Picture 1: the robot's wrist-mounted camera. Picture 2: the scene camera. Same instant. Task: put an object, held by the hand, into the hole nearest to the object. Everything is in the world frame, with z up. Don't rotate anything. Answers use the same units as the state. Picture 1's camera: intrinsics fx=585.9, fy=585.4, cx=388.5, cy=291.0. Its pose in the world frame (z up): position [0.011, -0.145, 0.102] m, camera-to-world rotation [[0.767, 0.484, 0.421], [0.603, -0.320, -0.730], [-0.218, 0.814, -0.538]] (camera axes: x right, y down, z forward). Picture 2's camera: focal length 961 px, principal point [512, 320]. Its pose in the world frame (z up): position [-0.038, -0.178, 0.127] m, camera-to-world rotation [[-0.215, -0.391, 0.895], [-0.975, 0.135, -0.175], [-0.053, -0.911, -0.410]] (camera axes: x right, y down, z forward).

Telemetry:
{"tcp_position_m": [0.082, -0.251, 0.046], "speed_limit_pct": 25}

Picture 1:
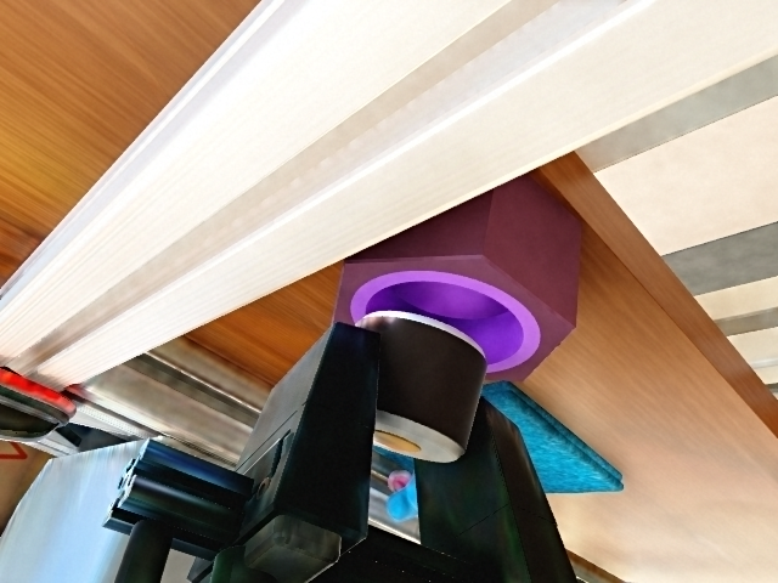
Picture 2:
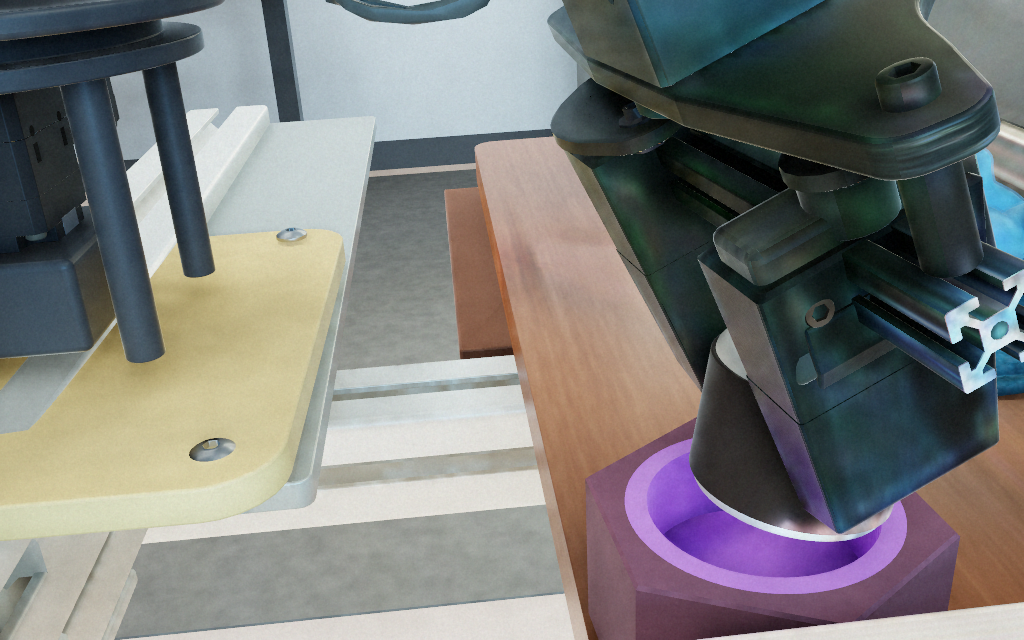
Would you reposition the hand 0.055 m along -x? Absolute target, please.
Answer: [0.027, -0.251, 0.046]
